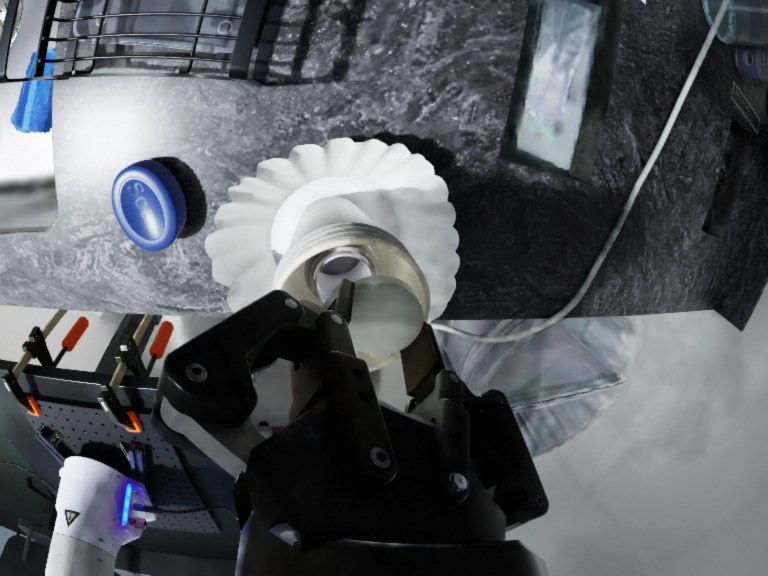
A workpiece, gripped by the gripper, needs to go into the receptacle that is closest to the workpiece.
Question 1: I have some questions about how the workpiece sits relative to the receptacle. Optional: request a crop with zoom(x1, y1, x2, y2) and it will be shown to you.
zoom(190, 90, 500, 400)
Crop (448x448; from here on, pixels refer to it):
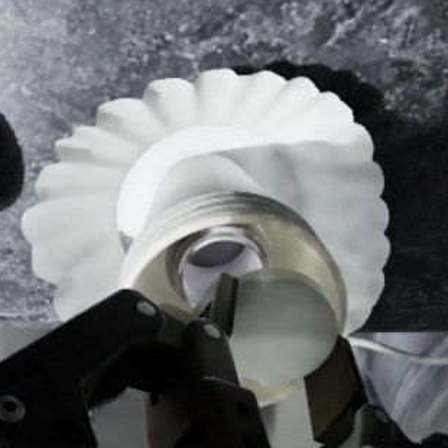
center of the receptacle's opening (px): (235, 326)
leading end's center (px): (273, 322)
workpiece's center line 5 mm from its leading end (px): (273, 330)
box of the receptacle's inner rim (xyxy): [124, 223, 339, 406]
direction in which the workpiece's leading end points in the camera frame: [-0.02, -0.50, 0.87]
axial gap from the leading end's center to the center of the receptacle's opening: 6.6 mm
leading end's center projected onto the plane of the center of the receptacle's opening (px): (269, 312)
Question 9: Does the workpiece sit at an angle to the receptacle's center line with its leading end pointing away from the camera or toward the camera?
away
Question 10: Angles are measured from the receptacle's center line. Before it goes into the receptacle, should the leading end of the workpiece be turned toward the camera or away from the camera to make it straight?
toward
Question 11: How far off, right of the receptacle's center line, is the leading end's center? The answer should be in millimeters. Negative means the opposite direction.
+13.4
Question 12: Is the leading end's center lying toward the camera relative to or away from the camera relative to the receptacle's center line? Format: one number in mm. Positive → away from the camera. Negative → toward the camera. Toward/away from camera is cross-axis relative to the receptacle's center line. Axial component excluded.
-1.3
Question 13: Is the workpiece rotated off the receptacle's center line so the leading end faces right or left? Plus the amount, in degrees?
right, 12°
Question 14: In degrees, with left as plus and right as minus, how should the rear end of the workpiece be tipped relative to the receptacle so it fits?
-12°
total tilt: 12°
